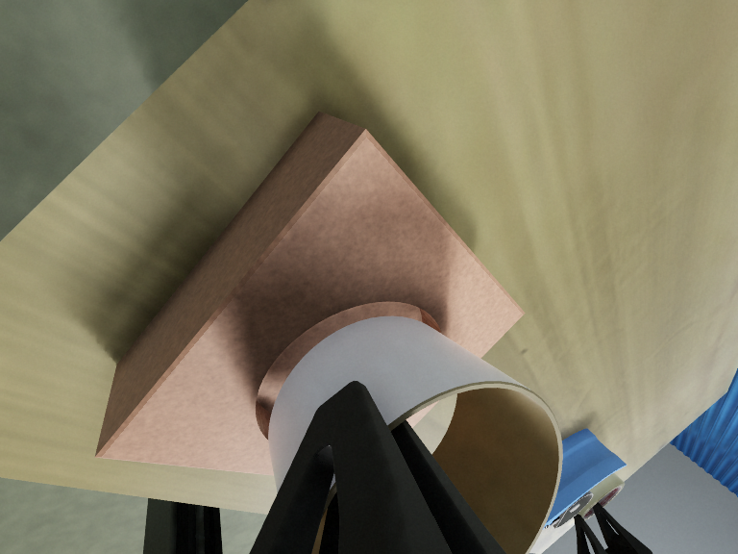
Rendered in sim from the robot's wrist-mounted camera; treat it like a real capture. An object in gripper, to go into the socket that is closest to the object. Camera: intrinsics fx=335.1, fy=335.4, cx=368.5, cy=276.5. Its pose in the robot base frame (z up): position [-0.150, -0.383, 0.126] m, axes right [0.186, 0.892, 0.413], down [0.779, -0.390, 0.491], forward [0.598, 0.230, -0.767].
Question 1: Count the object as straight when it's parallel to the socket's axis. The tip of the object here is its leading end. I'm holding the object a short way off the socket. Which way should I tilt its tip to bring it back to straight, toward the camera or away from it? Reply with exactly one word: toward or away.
toward
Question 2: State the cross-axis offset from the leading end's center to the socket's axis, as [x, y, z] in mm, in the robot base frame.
[-3.9, -0.6, 0.0]
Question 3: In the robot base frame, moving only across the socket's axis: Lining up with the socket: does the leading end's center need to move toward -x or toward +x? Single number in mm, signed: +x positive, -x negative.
-4
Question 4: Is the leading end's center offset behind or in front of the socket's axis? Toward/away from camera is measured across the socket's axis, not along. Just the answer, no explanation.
behind
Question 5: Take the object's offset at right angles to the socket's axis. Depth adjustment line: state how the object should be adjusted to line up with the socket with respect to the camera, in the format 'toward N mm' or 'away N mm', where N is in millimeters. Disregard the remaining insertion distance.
toward 4 mm
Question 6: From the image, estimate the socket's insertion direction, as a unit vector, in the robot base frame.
[0.00, 0.00, -1.00]
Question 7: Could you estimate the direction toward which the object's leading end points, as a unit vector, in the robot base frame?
[0.29, -0.06, -0.95]
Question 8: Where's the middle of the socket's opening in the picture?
(359, 385)
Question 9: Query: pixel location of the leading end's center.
(375, 414)
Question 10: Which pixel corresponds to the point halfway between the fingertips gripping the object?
(355, 403)
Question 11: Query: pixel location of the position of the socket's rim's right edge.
(442, 336)
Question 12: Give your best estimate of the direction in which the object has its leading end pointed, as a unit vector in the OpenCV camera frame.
[-0.39, -0.22, 0.89]
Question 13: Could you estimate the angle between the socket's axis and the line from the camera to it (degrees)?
54
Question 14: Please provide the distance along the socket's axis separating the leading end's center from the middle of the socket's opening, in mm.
13
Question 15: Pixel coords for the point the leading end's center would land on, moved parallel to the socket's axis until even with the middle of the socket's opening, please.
(362, 390)
